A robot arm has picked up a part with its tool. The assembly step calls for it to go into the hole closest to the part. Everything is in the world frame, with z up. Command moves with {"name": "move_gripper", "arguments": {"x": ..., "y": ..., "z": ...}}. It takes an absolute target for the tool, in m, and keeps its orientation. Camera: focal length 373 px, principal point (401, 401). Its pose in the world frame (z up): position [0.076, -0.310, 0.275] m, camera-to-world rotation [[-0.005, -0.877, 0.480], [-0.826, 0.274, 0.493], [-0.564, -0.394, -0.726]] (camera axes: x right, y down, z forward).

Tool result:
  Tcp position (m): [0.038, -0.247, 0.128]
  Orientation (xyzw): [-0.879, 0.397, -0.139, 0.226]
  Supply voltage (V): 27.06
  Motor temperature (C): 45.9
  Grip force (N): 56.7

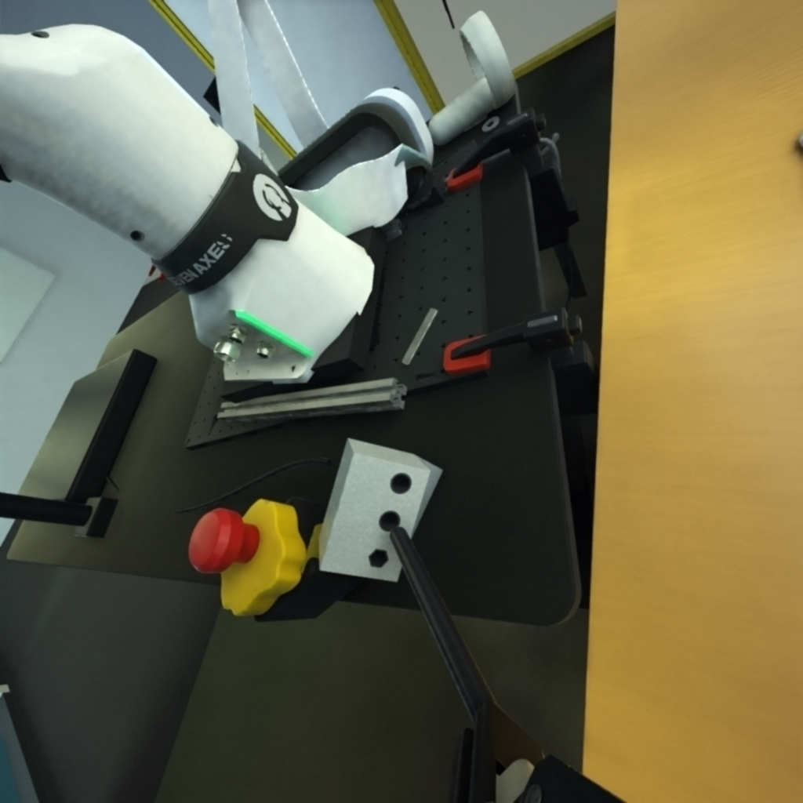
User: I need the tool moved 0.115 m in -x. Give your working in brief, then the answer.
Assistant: Now at [0.038, -0.247, 0.128]
Move by [-0.115, 0.000, 0.000]
x: 0.038 - 0.115 = -0.077
y: -0.247 + 0.000 = -0.247
z: 0.128 + 0.000 = 0.128
Answer: {"name": "move_gripper", "arguments": {"x": -0.077, "y": -0.247, "z": 0.128}}
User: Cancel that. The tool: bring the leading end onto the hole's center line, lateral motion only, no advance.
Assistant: {"name": "move_gripper", "arguments": {"x": 0.039, "y": -0.246, "z": 0.130}}
